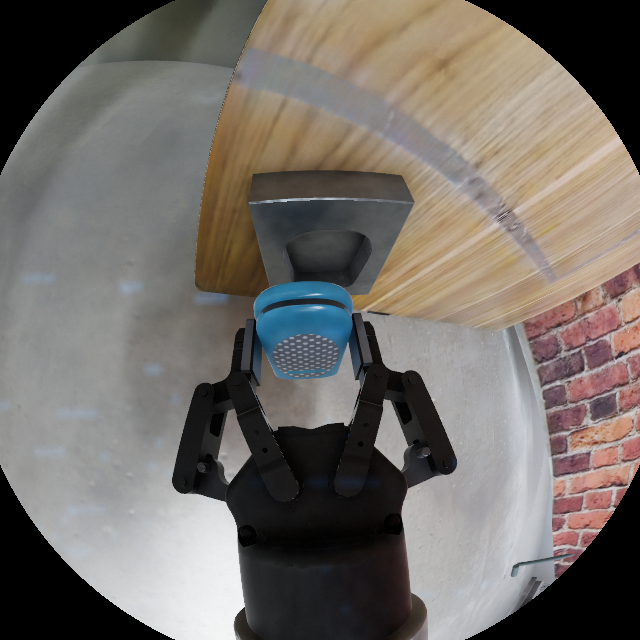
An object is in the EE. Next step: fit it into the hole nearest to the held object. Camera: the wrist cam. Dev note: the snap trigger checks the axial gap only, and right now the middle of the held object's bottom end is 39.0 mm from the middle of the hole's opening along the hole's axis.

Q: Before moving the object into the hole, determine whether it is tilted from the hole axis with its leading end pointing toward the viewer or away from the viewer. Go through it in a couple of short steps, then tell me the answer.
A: If it were straight, the object would be seen about 69° from end-on
It's seen about 59° from end-on
Its rear end leans 69 - 59 = 10° toward the viewer, so its leading end points away from the viewer
Answer: Away
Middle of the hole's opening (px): (326, 264)
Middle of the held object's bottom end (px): (303, 317)
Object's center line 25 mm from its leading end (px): (305, 353)
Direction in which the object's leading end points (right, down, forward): [-0.08, -0.86, 0.50]
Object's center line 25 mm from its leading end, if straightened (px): (306, 355)
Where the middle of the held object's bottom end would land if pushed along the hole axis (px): (300, 265)
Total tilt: 10°
